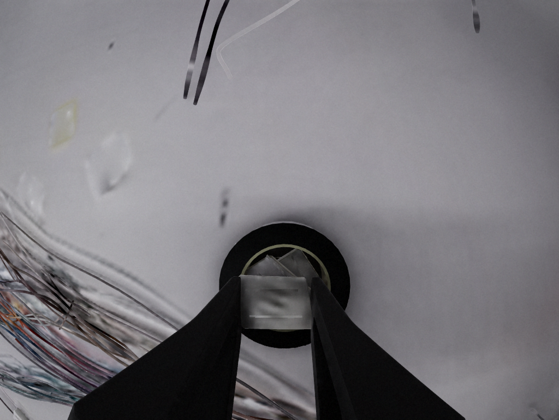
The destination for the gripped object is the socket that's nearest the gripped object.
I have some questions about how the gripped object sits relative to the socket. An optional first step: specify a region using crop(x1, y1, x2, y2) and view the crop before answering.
crop(230, 210, 390, 370)
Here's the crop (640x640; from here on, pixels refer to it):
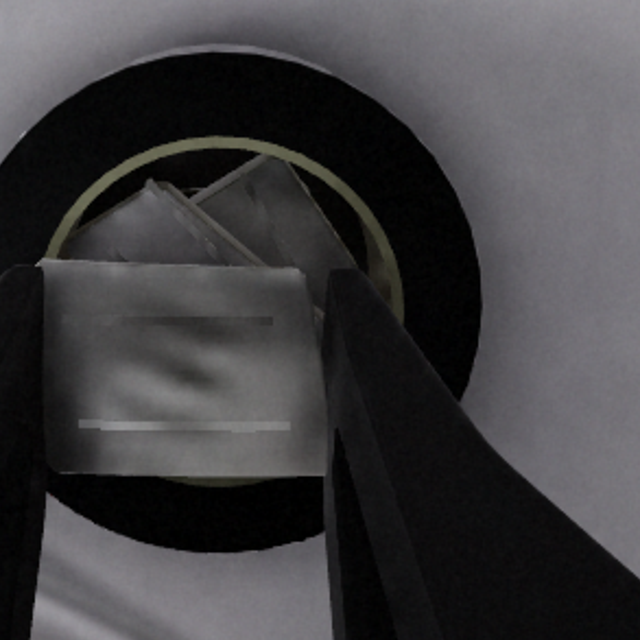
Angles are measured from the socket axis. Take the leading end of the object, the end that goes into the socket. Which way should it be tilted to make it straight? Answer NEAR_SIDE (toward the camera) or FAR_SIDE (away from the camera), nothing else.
NEAR_SIDE
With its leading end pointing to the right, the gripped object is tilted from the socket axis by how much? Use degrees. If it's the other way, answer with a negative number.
1.0
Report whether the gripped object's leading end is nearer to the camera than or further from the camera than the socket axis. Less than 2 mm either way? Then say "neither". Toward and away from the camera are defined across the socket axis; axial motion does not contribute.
further
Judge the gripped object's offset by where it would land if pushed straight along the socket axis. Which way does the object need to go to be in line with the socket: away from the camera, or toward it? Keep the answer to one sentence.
It needs to go toward the camera.
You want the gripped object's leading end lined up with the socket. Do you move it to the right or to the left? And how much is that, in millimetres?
3.0 mm right
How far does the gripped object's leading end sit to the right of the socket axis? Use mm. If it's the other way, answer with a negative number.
-3.0
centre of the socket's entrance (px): x=219, y=319
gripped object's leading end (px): x=187, y=362
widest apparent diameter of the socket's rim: 346 px
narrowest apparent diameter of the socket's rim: 328 px
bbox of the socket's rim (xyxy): [48, 146, 392, 475]
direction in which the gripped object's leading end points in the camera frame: [0.03, 0.23, 0.97]
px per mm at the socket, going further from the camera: 8.9
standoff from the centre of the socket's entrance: 7.7 mm
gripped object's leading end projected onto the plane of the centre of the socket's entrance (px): x=189, y=340
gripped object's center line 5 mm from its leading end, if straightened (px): x=186, y=378
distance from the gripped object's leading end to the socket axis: 3.9 mm
